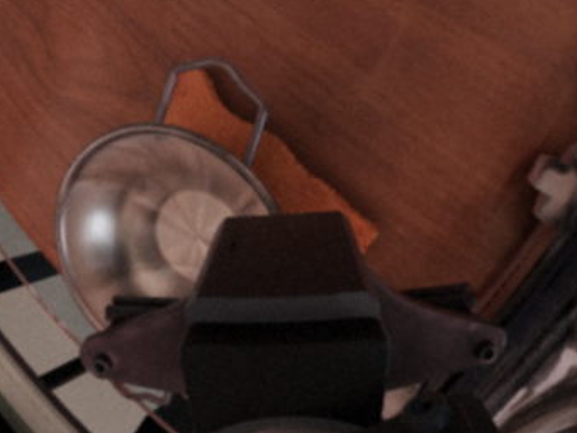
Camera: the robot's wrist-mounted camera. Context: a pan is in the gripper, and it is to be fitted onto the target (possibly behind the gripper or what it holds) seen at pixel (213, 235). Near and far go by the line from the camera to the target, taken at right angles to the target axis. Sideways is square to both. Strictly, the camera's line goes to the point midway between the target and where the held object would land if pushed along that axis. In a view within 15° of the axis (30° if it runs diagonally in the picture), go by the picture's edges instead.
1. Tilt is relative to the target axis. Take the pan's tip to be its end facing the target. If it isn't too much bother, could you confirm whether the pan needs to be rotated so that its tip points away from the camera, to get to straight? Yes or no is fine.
No
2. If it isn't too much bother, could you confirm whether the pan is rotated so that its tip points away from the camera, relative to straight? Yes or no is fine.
Yes
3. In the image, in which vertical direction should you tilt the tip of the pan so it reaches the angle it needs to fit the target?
Down
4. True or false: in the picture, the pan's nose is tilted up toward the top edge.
True
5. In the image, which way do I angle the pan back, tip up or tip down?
Tip down
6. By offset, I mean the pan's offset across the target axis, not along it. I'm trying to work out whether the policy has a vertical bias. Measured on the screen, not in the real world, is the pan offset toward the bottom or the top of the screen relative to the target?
Top
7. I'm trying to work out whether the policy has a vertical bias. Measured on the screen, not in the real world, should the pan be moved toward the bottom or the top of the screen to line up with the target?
Bottom
